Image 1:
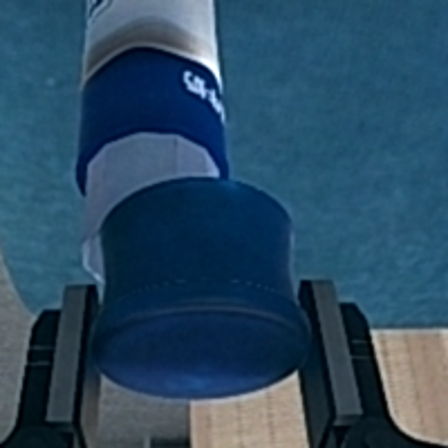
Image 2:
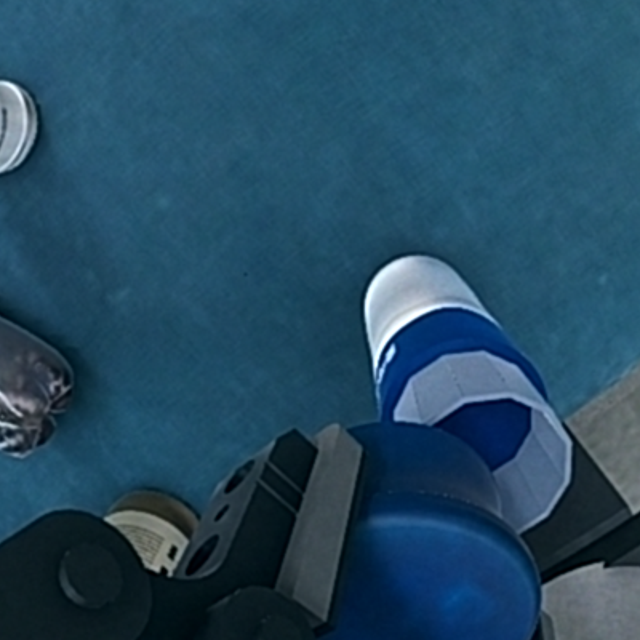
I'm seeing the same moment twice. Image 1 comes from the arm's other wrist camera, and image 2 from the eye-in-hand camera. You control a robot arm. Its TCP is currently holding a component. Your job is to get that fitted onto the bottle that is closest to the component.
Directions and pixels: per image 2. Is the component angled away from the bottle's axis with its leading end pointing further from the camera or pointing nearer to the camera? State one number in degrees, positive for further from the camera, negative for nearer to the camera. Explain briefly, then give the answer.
If it were straight, the component would be seen about 34° from end-on
It's seen about 35° from end-on
Its back end leans 35 - 34 = 1° further from the camera, so its leading end points nearer to the camera
Answer: -1

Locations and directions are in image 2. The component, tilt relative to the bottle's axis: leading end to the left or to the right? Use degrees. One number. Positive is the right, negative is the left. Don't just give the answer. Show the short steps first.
Leading end at (390, 519)
30 mm back along its center line: (400, 620)
If it were straight, that would be at (400, 618)
The difference has a component of 1.0 px to the left
At about 5.98 px/mm, that's 1.0 / 5.98 = 0.2 mm
Its back end leans asin(0.2 / 30) = 0° that way
Answer: 0
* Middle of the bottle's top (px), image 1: (153, 258)
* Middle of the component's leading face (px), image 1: (196, 239)
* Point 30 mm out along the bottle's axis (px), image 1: (154, 357)
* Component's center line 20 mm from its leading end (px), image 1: (199, 312)
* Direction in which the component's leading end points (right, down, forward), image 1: [0.00, -0.84, 0.55]
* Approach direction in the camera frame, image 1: [-0.01, -0.84, 0.54]
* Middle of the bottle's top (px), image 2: (489, 473)
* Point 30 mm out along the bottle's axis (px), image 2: (523, 555)
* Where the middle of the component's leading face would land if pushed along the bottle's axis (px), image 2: (388, 497)
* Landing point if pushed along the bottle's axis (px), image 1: (194, 211)

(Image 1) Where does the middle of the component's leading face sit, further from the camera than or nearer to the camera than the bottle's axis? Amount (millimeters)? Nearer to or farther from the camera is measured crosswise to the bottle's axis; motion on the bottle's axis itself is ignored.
20.3 mm nearer

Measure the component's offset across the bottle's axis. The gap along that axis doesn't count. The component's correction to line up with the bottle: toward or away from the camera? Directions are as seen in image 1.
Away

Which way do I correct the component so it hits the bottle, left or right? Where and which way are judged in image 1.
left

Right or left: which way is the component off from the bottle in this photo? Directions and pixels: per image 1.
It's off to the right.
